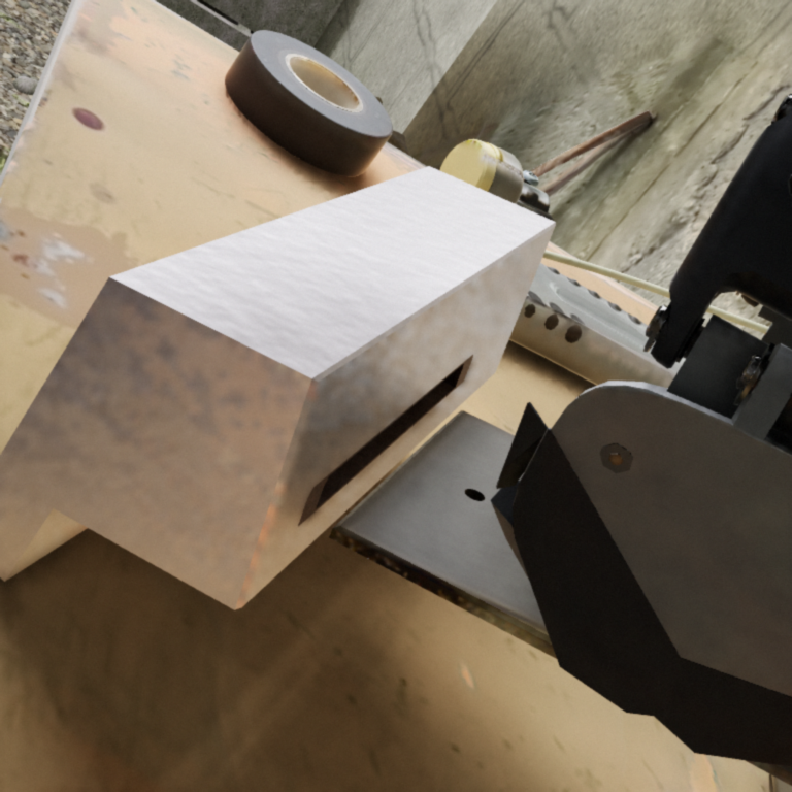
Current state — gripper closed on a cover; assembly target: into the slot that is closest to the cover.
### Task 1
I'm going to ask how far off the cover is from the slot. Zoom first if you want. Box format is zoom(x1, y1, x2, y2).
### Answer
zoom(200, 330, 560, 690)
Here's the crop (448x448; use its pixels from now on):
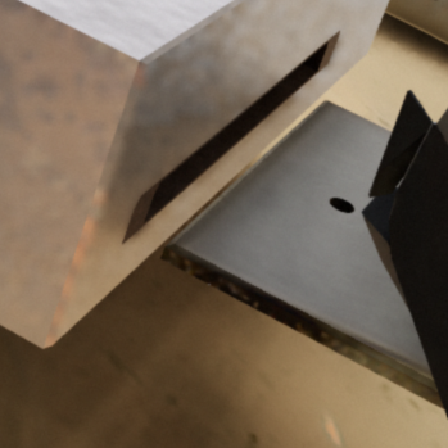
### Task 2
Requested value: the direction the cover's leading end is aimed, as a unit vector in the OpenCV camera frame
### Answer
[-0.87, -0.44, 0.23]
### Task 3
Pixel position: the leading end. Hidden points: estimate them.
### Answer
(252, 166)
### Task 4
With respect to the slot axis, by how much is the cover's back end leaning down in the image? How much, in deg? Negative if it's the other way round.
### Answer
0
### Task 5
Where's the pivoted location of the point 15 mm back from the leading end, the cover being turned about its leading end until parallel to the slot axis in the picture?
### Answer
(342, 212)
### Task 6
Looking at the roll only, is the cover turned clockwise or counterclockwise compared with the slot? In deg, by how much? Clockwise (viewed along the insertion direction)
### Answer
Clockwise, 1 deg
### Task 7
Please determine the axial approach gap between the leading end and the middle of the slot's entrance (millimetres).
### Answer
4 mm
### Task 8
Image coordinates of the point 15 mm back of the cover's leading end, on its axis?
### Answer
(341, 212)
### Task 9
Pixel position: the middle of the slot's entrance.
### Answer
(249, 119)
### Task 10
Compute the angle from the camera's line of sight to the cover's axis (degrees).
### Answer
79 deg
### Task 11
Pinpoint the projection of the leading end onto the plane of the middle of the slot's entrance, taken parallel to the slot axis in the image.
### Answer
(230, 155)
